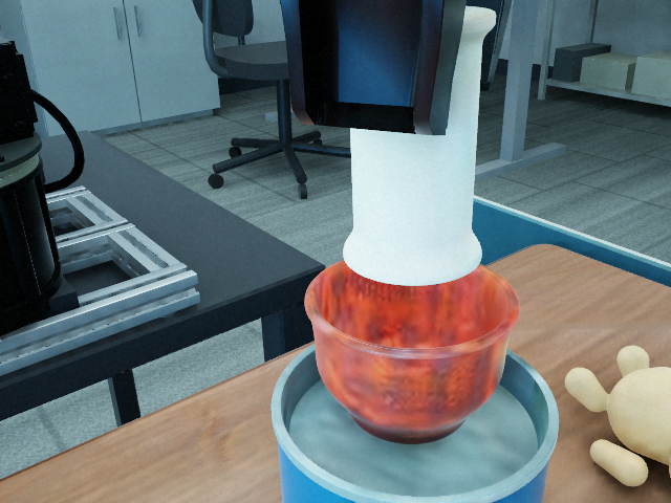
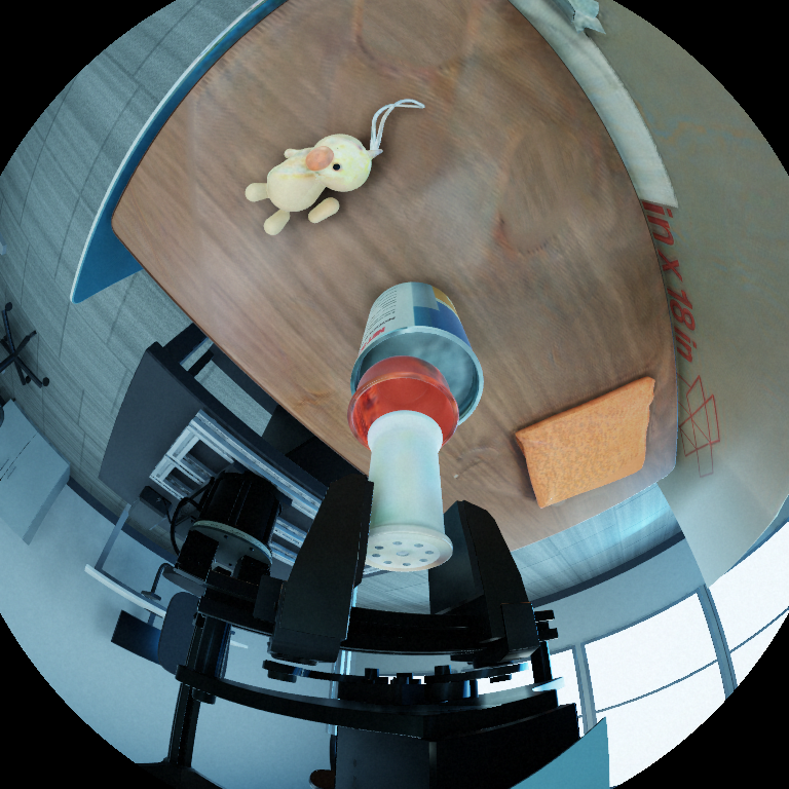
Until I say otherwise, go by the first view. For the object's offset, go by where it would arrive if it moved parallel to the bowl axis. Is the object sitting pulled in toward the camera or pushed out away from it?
Pulled in toward the camera, 1 mm.

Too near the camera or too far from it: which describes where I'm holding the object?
Too near the camera.

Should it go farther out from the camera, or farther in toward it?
Farther out from the camera, 1 mm.
